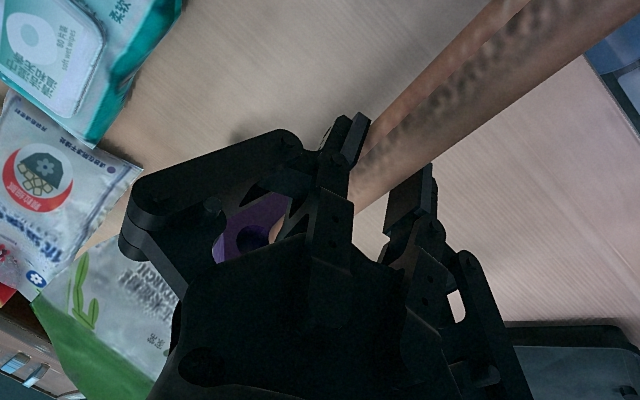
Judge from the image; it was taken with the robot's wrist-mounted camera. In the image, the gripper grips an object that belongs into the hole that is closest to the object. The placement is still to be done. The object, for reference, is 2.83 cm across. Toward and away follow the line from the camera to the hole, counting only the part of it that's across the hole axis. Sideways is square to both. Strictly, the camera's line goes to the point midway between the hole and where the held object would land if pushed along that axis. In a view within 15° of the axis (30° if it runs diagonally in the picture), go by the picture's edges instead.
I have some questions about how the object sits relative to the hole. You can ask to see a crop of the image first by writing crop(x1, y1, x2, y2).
crop(180, 160, 330, 310)
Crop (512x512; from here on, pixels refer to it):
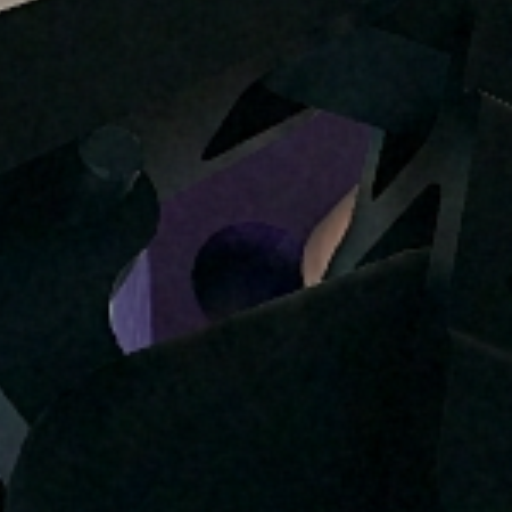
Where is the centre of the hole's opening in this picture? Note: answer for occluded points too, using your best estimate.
[262, 284]
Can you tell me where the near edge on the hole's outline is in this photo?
[222, 333]
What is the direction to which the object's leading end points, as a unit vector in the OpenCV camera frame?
[-0.43, 0.39, 0.81]
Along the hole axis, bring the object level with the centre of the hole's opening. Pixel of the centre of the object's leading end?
[350, 290]
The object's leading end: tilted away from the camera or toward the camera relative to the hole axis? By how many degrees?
away, 9°
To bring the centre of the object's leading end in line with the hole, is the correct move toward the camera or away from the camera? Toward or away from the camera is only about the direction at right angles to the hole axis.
toward
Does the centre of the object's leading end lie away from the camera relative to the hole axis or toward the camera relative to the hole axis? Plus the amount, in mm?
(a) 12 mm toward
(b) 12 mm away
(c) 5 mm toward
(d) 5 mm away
b
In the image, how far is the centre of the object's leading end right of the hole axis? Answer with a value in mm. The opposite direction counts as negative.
+16
